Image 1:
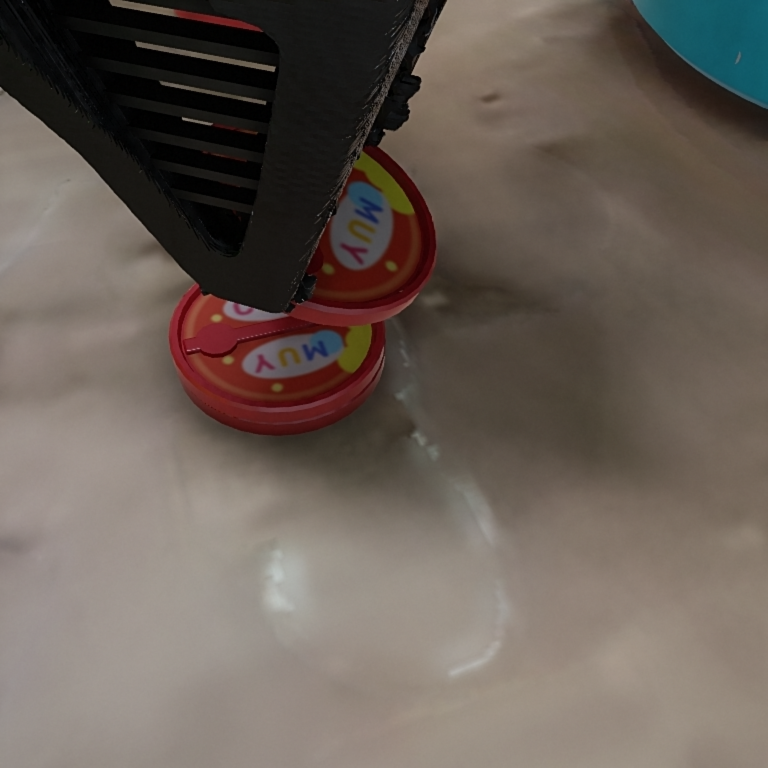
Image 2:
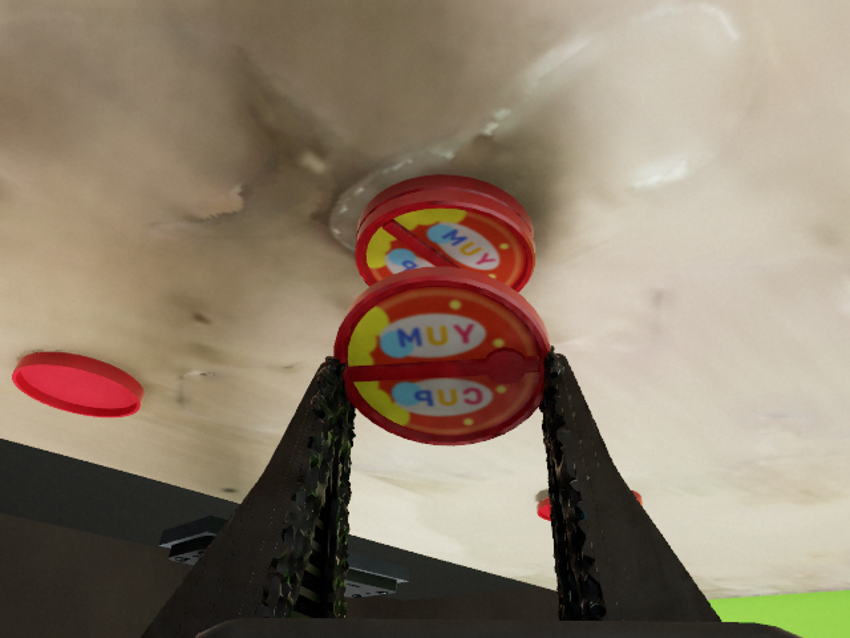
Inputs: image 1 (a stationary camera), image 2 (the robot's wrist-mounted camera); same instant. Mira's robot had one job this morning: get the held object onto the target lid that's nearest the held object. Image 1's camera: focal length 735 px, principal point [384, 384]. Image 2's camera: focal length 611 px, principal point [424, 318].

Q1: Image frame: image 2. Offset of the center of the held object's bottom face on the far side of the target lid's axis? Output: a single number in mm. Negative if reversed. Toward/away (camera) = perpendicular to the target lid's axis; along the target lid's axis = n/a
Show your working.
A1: Image 2: leading end at [442, 359], target lid at [444, 266]
Image 1: leading end at [313, 217], target lid at [278, 324]
Let g be the gap along the axis, d the offset away from image 2's camera, and s the offset to the right in image 2
s ≈ 0.6 mm
In image 2 it looks 21.5 mm out along the axis: 0.79 g + 0.62 d = 21.5
In image 1 it looks 7.9 mm across the axis (right is positive): -0.86 d - 0.51 s = 7.9
Solving: g = 34.7 mm, d = -9.5 mm
Final answer: -9.5

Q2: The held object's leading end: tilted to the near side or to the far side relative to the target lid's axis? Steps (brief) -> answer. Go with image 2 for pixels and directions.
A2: If it were straight, the held object would be seen about 60° from end-on
It's seen about 39° from end-on
Its rear end leans 60 - 39 = 21° to the near side, so its leading end points to the far side
Final answer: Far side

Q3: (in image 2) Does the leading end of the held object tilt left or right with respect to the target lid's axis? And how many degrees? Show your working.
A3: Leading end at [442, 359]
10 mm back along its center line: [439, 387]
If it were straight, that would be at [440, 398]
The difference has a component of 1.8 px left
At about 4.51 px/mm, that's 1.8 / 4.51 = 0.4 mm
Its rear end leans asin(0.4 / 10) = 2° that way, so its leading end points right
Final answer: Right, 2°

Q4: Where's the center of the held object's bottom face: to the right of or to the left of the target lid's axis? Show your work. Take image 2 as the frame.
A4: Leading end at [442, 359], target lid at [444, 266]
Gap along the axis ≈ 34.9 mm
Pushed straight on, it lands at [447, 244]
Its miss has a component of 2.3 px right
Scale that way ≈ 3.7 px/mm
Offset = 2.3 / 3.7 = 0.6 mm
Final answer: Right
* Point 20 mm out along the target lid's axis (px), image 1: [274, 259]
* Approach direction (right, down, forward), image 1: [-0.07, 0.63, 0.78]
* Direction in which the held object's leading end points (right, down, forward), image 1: [-0.41, 0.49, 0.77]
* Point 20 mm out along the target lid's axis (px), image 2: [441, 327]
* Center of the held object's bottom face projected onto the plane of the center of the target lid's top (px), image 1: [314, 339]

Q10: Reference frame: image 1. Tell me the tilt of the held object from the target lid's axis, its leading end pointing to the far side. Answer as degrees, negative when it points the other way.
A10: 8

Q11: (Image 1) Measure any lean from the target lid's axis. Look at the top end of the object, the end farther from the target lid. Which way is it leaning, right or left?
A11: Right

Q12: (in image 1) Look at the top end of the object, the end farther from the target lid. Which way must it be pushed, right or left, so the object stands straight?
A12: Left
